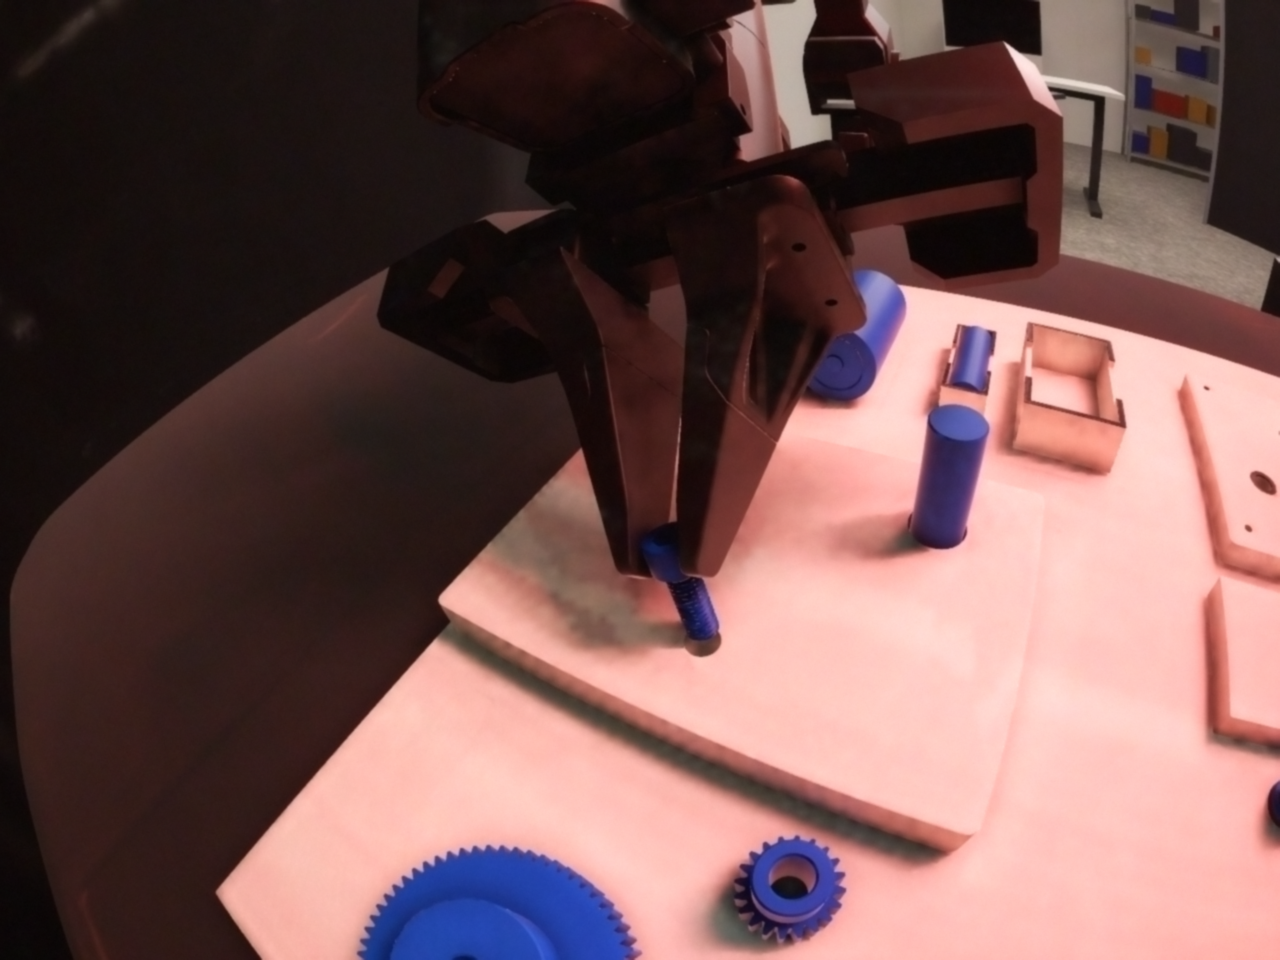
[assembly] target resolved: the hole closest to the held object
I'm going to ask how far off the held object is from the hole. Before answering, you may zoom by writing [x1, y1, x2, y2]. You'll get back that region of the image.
[600, 520, 790, 710]
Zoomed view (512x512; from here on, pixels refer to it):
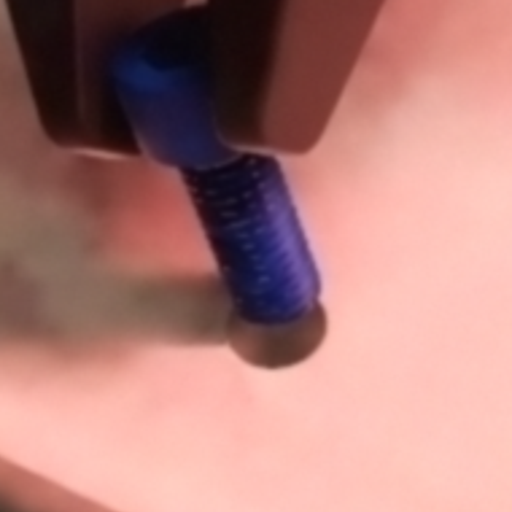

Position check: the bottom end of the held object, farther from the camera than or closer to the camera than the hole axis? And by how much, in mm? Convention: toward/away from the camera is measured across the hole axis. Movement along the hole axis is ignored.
1.7 mm farther

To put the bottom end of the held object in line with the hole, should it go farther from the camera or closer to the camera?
closer

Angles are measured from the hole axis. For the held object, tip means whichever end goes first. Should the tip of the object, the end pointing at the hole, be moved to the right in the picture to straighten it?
No

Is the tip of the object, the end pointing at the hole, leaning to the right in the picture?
Yes

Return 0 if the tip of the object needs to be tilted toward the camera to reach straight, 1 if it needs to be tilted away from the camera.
1
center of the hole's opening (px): (275, 325)
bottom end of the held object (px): (279, 297)
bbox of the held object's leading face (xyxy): [236, 267, 323, 329]
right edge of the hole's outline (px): (325, 316)
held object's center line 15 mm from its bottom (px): (230, 168)
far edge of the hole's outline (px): (269, 285)
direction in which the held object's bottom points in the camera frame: [0.33, 0.86, 0.40]
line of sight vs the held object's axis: 51°
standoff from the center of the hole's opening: 1.8 mm
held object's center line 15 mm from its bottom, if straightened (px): (262, 194)
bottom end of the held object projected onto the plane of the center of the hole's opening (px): (281, 308)
